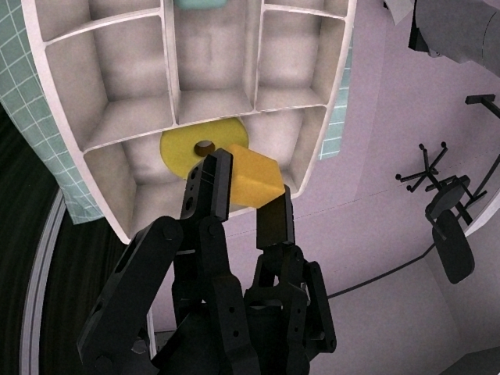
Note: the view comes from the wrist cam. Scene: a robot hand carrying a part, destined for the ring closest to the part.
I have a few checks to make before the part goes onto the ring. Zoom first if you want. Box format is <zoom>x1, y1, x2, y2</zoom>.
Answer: <zoom>100, 0, 360, 260</zoom>
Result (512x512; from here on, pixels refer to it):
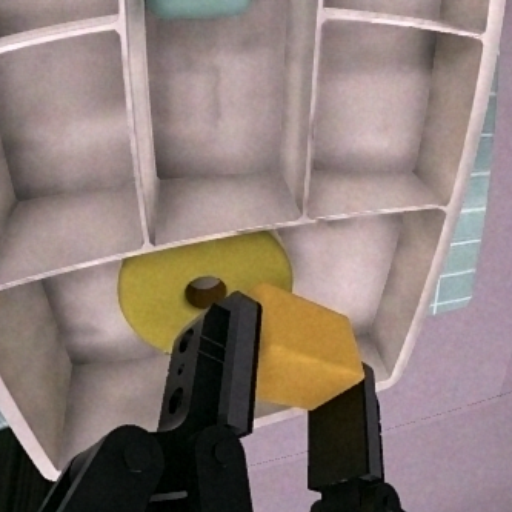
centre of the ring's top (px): (206, 296)
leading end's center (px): (281, 319)
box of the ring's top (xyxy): [118, 219, 292, 359]
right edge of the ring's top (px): (292, 280)
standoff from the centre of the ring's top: 32.9 mm
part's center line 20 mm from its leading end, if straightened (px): (295, 367)
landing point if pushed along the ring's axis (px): (264, 258)
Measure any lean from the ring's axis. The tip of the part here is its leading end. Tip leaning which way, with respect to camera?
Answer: Toward the camera.
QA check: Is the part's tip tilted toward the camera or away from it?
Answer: The tip is tilted 14° toward the camera.
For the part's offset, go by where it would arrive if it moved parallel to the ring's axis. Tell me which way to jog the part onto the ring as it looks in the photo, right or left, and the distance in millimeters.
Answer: Left, 22.9 millimeters
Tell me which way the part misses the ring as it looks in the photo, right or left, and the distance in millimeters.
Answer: Right, 22.9 millimeters
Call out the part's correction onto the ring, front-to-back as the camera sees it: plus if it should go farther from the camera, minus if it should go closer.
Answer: +11.9 mm
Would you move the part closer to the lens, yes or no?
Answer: No
